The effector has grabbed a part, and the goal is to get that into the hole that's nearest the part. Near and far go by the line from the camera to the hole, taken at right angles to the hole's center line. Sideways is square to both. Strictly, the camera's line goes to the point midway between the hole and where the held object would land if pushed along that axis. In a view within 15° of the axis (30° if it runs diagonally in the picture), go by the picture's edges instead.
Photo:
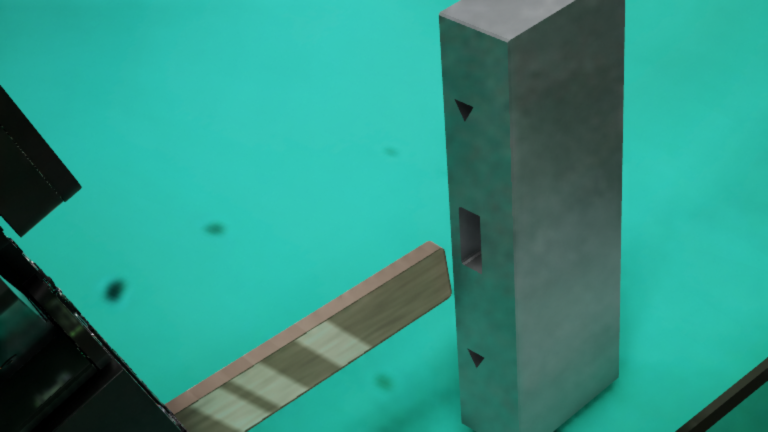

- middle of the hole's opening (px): (470, 240)
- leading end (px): (442, 266)
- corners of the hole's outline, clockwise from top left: (458, 205), (479, 216), (482, 274), (461, 263)
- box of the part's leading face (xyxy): [430, 237, 453, 294]
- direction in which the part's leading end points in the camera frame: [0.78, -0.47, 0.41]
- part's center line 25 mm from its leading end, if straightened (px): (368, 317)
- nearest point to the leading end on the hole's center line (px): (455, 250)
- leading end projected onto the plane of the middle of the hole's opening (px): (457, 255)
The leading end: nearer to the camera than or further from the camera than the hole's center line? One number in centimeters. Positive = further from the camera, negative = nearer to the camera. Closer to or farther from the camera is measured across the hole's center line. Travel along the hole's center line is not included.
0.8
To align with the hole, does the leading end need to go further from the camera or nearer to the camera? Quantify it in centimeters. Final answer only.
0.8 cm nearer
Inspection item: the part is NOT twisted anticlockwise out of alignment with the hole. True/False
False
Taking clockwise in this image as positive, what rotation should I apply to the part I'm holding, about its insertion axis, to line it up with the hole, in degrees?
+4°
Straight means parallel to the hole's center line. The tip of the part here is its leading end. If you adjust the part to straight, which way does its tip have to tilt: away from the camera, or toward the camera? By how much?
Away from the camera, 9 degrees
